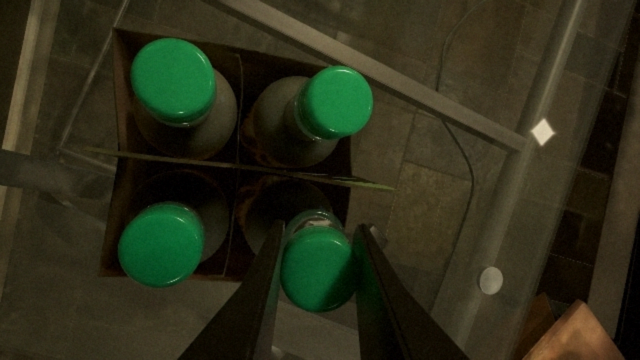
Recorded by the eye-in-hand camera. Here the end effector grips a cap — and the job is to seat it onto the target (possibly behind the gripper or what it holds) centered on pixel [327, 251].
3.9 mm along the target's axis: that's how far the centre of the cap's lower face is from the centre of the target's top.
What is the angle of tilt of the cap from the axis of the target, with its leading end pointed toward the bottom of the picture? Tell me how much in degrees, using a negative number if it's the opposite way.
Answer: 0

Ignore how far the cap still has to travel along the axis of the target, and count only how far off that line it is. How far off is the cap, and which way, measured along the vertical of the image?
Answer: 2.3 mm toward the bottom

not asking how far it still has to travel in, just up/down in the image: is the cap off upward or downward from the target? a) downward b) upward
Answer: a

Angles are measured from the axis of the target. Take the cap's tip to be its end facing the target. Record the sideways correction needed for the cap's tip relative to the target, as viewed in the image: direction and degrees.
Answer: Left, 14°

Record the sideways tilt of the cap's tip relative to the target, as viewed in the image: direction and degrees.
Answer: Right, 14°

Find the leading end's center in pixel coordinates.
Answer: [318, 261]

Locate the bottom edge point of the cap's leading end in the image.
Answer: [318, 297]

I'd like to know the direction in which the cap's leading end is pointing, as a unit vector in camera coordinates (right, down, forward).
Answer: [-0.04, -0.04, 1.00]

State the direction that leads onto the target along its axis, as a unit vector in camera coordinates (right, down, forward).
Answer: [-0.27, -0.04, 0.96]

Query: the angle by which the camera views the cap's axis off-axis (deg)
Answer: 15

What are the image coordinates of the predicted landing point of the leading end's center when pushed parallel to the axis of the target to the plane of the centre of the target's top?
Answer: [315, 258]
